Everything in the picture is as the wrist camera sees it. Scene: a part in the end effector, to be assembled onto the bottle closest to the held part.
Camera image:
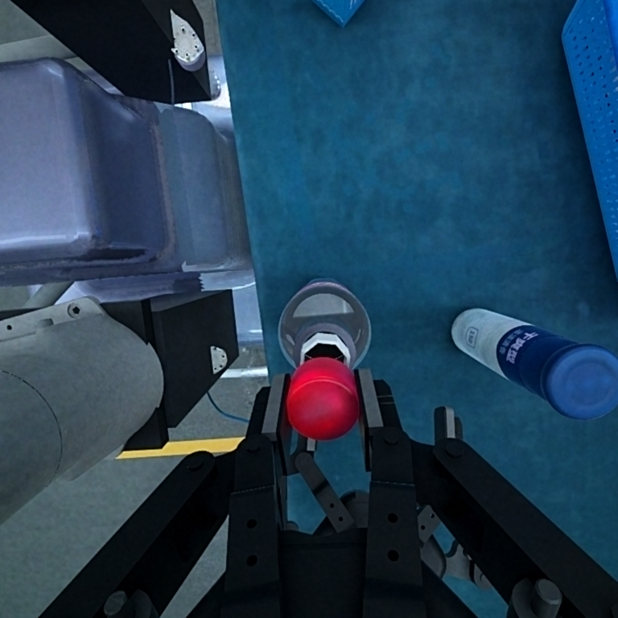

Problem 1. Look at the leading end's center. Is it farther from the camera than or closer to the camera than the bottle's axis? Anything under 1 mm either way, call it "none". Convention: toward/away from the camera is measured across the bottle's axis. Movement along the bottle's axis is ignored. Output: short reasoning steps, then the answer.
Leading end at (323, 388), bottle at (324, 364)
Gap along the axis ≈ 6.9 mm
Pushed straight on, it lands at (323, 382)
Its miss has a component of 18.5 px farther from the camera
Scale that way ≈ 2.07 px/mm
Offset = 18.5 / 2.07 = 8.9 mm
Answer: farther
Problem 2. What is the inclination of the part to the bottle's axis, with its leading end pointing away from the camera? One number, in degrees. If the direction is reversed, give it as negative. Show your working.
Leading end at (323, 388)
10 mm back along its center line: (323, 399)
If it were straight, that would be at (323, 396)
The difference has a component of 3.0 px farther from the camera
At about 2.26 px/mm, that's 3.0 / 2.26 = 1.3 mm
Its tail end leans asin(1.3 / 10) = 7° that way, so its leading end points closer to the camera
Answer: -7
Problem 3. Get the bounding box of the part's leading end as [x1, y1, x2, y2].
[290, 357, 356, 417]
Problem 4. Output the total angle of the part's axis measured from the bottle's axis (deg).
8
